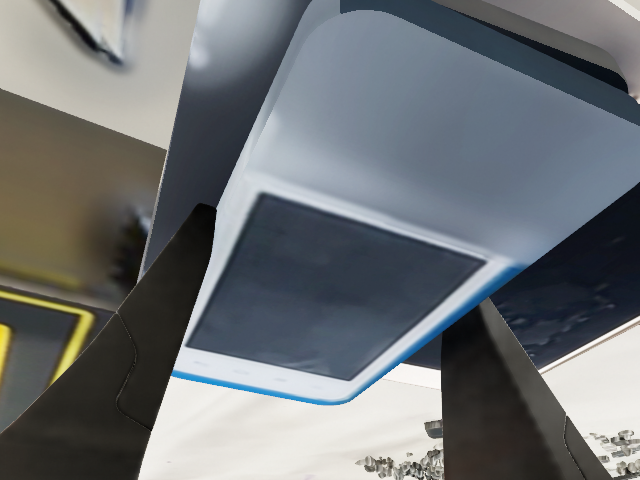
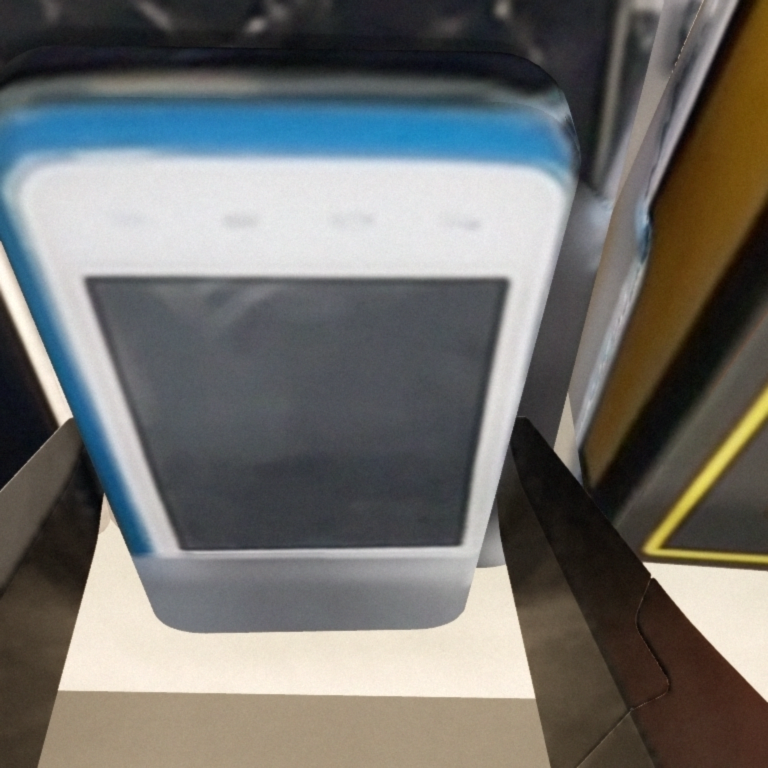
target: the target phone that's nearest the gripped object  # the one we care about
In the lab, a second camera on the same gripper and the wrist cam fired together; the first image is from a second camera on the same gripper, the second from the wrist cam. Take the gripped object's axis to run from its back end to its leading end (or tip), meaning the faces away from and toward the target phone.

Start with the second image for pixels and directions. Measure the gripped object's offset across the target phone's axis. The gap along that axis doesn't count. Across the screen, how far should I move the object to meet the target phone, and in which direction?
3 mm to the right

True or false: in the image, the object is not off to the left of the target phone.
False

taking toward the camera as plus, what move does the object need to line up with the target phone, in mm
+9 mm

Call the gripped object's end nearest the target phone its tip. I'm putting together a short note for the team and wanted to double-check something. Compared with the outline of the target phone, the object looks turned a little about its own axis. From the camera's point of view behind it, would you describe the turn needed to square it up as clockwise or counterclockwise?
Counterclockwise

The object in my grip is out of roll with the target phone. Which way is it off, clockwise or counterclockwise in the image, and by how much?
Clockwise, by 3°.

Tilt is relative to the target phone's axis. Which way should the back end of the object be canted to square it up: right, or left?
It should be canted left.

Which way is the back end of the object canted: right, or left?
It's canted right.

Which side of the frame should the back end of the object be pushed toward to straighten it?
Left
